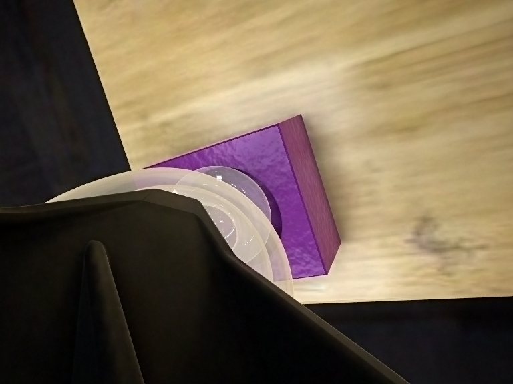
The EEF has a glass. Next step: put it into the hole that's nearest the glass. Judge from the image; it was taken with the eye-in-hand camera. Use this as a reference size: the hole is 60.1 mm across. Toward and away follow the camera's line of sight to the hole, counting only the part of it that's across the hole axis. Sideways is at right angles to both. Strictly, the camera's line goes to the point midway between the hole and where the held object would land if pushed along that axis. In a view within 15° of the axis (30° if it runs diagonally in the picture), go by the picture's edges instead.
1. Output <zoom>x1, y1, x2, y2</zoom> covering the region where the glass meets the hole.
<zoom>110, 120, 310, 320</zoom>
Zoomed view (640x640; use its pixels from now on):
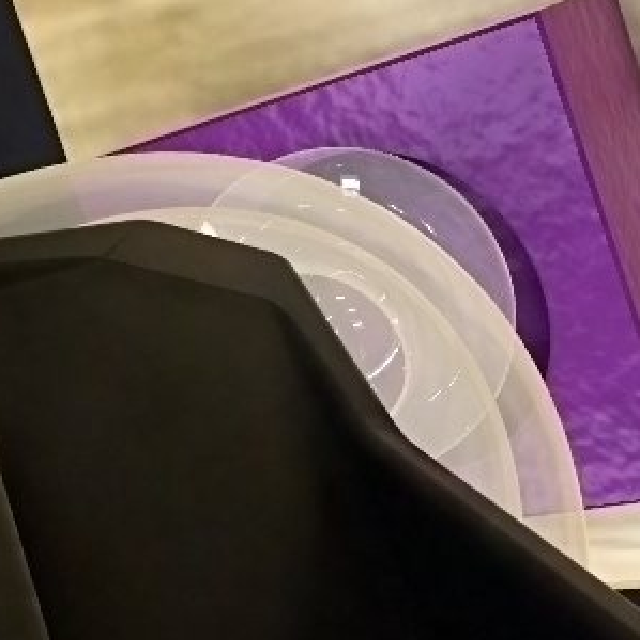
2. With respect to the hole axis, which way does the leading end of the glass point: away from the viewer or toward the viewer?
away
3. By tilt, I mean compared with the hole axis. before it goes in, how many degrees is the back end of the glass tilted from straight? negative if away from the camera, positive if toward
+14°
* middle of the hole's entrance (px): (387, 317)
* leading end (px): (347, 312)
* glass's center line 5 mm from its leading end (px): (341, 321)
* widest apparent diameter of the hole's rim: 342 px
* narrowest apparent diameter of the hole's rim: 286 px
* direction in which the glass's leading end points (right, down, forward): [0.11, -0.23, 0.97]
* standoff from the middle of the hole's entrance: 8.5 mm
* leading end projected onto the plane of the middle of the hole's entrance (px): (369, 296)
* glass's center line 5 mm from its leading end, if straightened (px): (333, 323)
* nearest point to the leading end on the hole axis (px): (365, 334)
